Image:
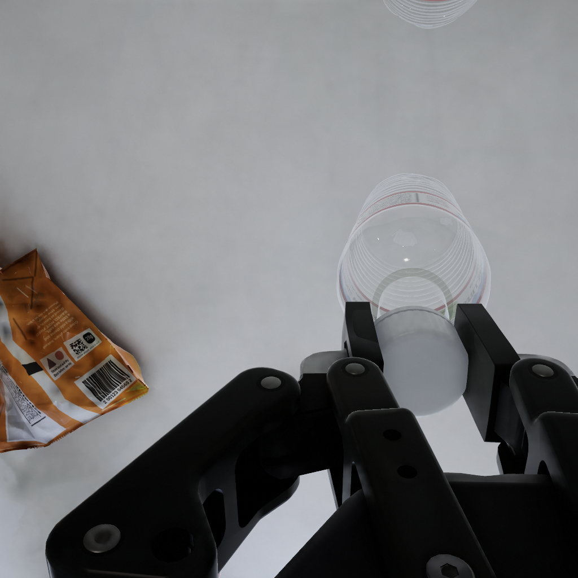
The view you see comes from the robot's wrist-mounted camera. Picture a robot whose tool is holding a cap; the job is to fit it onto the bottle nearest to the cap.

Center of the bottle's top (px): (412, 307)
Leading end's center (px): (410, 349)
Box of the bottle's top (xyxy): [371, 269, 453, 345]
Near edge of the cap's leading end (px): (408, 305)
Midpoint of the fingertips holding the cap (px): (409, 331)
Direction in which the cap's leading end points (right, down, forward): [0.03, -0.37, 0.93]
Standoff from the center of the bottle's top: 46.2 mm
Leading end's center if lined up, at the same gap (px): (414, 358)
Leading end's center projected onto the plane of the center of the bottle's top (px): (408, 300)
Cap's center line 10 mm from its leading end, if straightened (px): (410, 363)

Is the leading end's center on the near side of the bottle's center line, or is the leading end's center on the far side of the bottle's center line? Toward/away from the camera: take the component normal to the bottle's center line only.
Near side

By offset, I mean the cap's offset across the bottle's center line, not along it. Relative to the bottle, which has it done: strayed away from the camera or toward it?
toward

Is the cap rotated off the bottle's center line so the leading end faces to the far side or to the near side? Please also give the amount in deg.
5 degrees to the near side

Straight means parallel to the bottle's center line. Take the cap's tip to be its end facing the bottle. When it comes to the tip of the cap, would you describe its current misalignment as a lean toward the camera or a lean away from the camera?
Toward
